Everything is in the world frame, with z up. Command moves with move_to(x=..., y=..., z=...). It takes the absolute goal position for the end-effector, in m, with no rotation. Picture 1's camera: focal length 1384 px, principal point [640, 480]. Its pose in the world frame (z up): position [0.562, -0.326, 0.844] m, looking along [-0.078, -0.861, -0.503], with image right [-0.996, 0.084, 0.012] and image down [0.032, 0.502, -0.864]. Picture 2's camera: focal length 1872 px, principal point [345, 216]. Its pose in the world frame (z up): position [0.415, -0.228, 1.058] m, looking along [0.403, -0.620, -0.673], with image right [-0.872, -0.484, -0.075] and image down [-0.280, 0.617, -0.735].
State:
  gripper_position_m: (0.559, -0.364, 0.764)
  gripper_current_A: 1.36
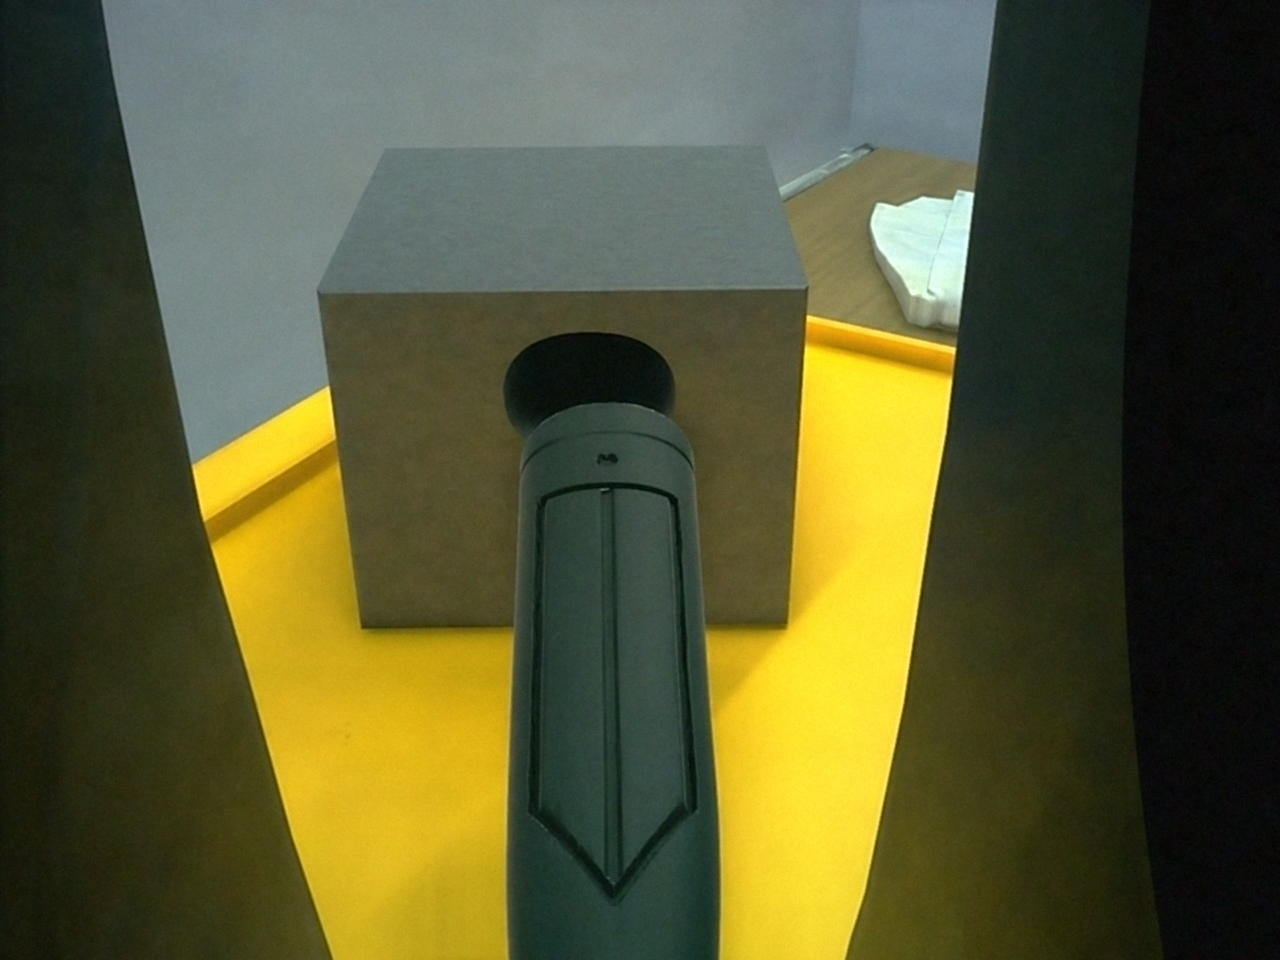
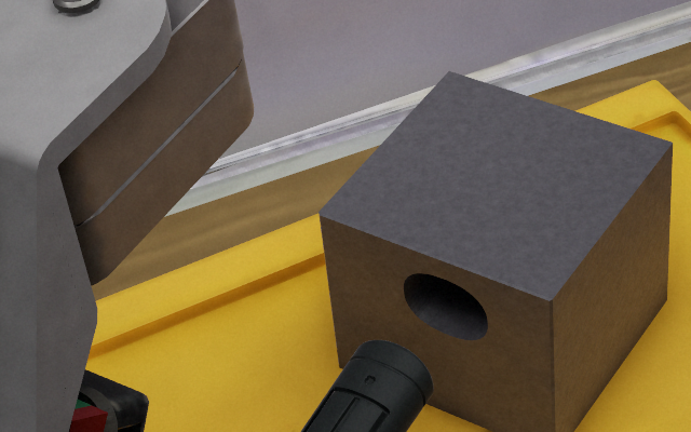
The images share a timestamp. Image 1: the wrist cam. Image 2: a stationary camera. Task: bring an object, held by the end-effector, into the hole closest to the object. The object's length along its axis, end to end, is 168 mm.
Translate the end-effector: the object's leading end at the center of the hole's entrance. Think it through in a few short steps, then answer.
Now at (0.559, -0.364, 0.764)
Move by (0.001, -0.022, -0.004)
x: 0.559 + 0.001 = 0.560
y: -0.364 - 0.022 = -0.386
z: 0.764 - 0.004 = 0.760
Final answer: move_to(x=0.560, y=-0.386, z=0.760)
